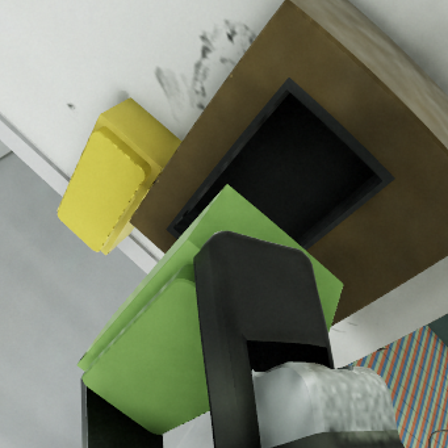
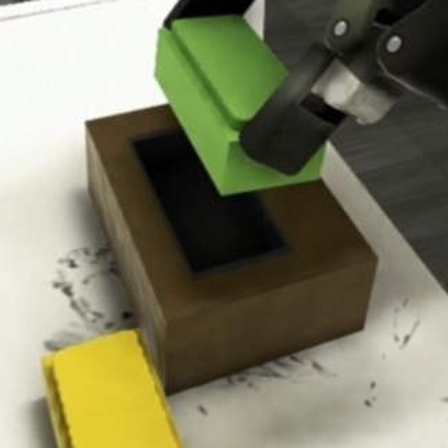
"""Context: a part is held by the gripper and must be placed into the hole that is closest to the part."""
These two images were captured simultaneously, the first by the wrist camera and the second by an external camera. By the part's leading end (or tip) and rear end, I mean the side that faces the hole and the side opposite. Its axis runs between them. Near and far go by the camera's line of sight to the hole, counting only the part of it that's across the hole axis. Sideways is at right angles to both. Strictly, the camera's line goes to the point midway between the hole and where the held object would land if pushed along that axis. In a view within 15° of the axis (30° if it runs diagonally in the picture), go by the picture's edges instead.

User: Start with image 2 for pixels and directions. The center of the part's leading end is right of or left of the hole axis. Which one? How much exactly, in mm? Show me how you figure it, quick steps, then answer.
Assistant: Leading end at (229, 123), hole at (203, 190)
Gap along the axis ≈ 34.6 mm
Pushed straight in, it lands at (224, 200)
Its miss has a component of 21.5 px right
Scale that way ≈ 2.86 px/mm
Offset = 21.5 / 2.86 = 7.5 mm
=> Right, 7.5 mm

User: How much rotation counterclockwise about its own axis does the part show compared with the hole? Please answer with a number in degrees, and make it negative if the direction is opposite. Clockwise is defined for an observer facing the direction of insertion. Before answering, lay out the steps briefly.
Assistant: Across its leading end, its midline runs from (183, 129) to (273, 117)
Matched to the hole, that would run from (184, 130) to (273, 116)
So it's rolled about 1° clockwise
=> -1

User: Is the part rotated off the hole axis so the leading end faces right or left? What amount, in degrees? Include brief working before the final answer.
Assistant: Leading end at (229, 123)
20 mm back along its center line: (237, 71)
If it were straight, that would be at (233, 74)
The difference has a component of 4.3 px right
At about 3.19 px/mm, that's 4.3 / 3.19 = 1.3 mm
Its rear end leans asin(1.3 / 20) = 4° that way, so its leading end points left
=> Left, 4°

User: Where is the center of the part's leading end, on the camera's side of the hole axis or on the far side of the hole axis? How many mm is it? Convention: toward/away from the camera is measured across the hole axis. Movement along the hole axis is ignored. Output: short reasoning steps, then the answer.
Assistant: Image 2: leading end at (229, 123), hole at (203, 190)
Image 1: leading end at (207, 303), hole at (263, 206)
Let g be the gap along the axis, d the offset away from image 2's camera, and s the offset to the right in image 2
s ≈ 7.5 mm
In image 2 it looks 21.7 mm out along the axis: 0.71 g + 0.7 d - 0.01 s = 21.7
In image 1 it looks 27.2 mm out along the axis: 0.62 g - 0.69 d + 0.38 s = 27.2
Solving: g = 34.7 mm, d = -4.1 mm
=> Camera's side, 4.1 mm

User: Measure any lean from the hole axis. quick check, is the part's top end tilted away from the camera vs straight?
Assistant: yes

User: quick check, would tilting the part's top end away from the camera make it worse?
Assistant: yes
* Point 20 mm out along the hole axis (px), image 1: (232, 243)
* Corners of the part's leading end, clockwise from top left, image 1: (227, 183), (343, 284), (194, 381), (110, 317)
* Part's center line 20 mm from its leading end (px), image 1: (173, 363)
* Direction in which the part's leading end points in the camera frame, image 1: [0.39, -0.67, 0.64]
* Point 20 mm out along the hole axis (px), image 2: (205, 147)
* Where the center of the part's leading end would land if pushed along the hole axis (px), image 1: (263, 230)
